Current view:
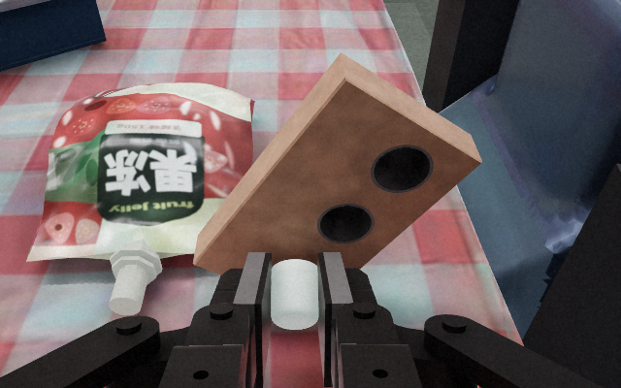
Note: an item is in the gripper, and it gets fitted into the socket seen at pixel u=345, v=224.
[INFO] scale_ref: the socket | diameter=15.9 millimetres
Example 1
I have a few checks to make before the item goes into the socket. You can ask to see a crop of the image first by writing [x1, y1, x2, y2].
[170, 128, 430, 388]
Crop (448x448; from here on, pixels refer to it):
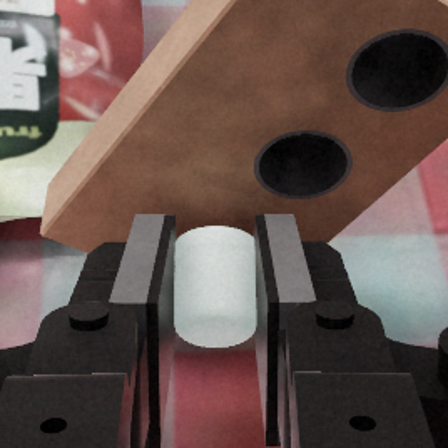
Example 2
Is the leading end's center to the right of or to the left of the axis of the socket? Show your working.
Leading end at [216, 246], socket at [303, 166]
Gap along the axis ≈ 12.5 mm
Pushed straight in, it lands at [215, 193]
Its miss has a component of 89.0 px to the left
Scale that way ≈ 5.47 px/mm
Offset = 89.0 / 5.47 = 16.3 mm
Answer: Left
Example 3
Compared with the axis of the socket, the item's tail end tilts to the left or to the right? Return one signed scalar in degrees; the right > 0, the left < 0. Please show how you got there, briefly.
Leading end at [216, 246]
10 mm back along its center line: [215, 299]
If it were straight, that would be at [217, 293]
The difference has a component of 2.2 px to the left
At about 5.96 px/mm, that's 2.2 / 5.96 = 0.4 mm
Its tail end leans asin(0.4 / 10) = 2° that way, so its leading end points to the right
Answer: -2
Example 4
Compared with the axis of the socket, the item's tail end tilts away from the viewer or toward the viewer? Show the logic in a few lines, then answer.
Leading end at [216, 246]
10 mm back along its center line: [215, 299]
If it were straight, that would be at [217, 293]
The difference has a component of 6.0 px away from the viewer
At about 3.58 px/mm, that's 6.0 / 3.58 = 1.7 mm
Its tail end leans asin(1.7 / 10) = 10° that way, so its leading end points toward the viewer
Answer: Away
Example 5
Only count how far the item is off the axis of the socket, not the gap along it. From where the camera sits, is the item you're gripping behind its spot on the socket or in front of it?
Behind
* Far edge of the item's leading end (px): [219, 267]
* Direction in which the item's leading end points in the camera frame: [-0.01, -0.79, 0.61]
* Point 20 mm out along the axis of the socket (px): [313, 253]
